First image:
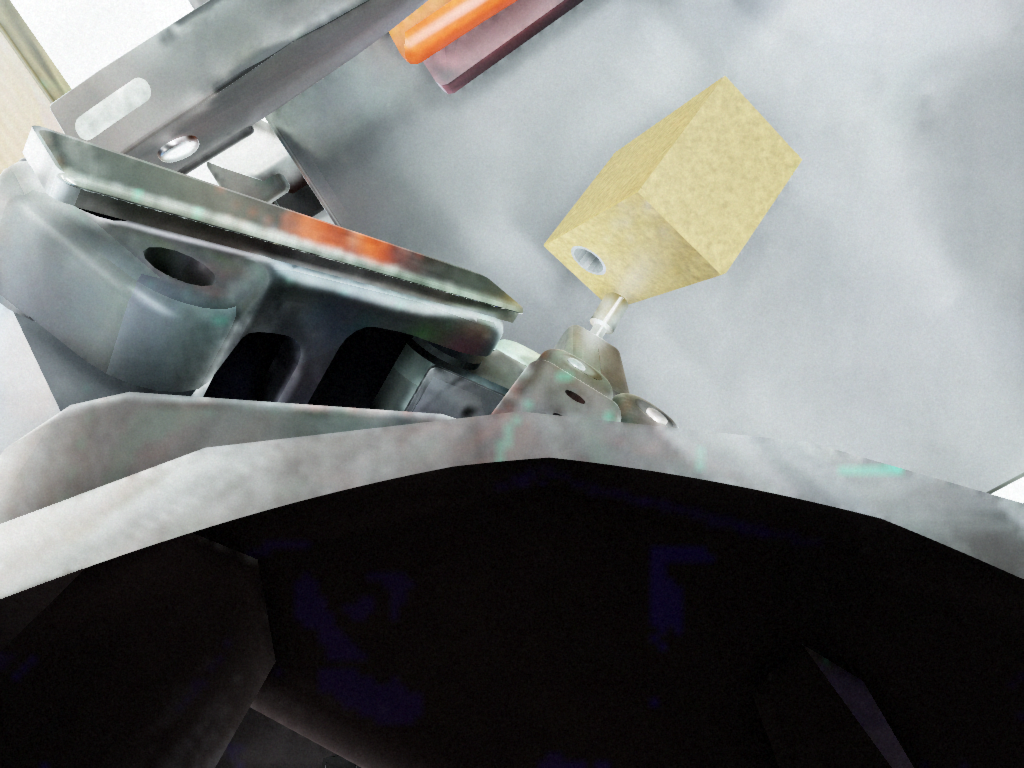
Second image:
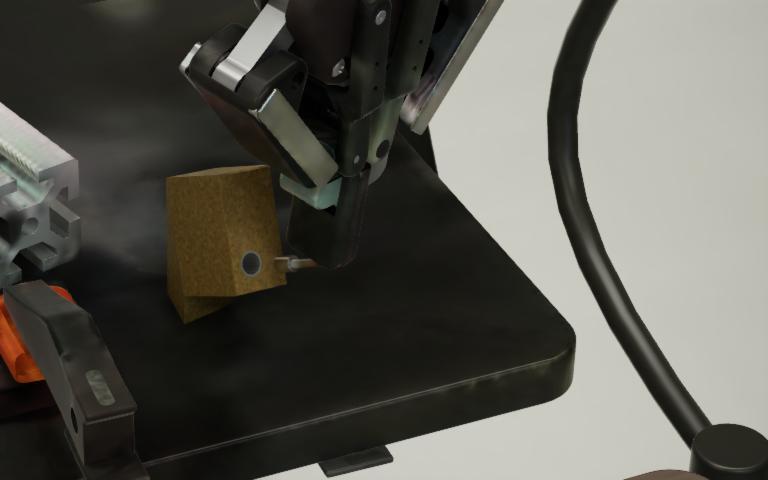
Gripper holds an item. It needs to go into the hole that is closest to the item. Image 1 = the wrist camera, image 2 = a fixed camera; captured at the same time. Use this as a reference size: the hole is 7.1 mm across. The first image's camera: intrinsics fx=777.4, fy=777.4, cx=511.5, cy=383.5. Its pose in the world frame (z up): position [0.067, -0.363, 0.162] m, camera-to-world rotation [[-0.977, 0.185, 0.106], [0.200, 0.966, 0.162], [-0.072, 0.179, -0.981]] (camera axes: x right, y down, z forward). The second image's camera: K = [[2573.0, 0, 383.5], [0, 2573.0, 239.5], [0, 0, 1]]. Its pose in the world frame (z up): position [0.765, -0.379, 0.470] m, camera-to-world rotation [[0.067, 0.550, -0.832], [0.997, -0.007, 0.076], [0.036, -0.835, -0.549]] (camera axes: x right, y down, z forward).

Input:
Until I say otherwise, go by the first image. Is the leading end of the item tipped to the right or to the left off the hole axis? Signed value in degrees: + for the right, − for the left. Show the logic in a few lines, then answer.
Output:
Leading end at (617, 299)
10 mm back along its center line: (594, 336)
If it were straight, that would be at (592, 334)
The difference has a component of 3.2 px to the right
At about 4.77 px/mm, that's 3.2 / 4.77 = 0.7 mm
Its rear end leans asin(0.7 / 10) = 4° that way, so its leading end points to the left
=> -4
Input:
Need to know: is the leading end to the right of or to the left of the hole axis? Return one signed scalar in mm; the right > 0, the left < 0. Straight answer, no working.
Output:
+9.8
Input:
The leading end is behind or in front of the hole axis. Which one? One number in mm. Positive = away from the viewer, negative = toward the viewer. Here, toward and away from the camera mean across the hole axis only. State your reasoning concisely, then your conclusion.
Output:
The first image: leading end at (617, 299), hole at (588, 260)
The second image: leading end at (279, 264), hole at (251, 263)
Let g be the gap along the axis, d the offset away from the first image's camera, and s the offset to the right in the first image
s ≈ 9.8 mm
In the first image it looks 2.8 mm out along the axis: 0.89 g + 0.45 d - 0.02 s = 2.8
In the second image it looks 0.3 mm across the axis (down is positive): 0.9 d - 0.43 s = 0.3
Solving: g = 0.8 mm, d = 5.0 mm
=> +5.0
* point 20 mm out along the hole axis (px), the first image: (534, 333)
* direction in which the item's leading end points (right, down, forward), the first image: [0.52, -0.81, 0.27]
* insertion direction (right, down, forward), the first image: [0.57, -0.77, 0.28]
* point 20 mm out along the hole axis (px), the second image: (288, 263)
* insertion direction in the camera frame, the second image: [-0.65, 0.01, 0.76]
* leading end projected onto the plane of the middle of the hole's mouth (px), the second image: (277, 264)
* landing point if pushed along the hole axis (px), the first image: (619, 296)
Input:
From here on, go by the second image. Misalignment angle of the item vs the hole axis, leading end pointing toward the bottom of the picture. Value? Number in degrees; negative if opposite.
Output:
+1
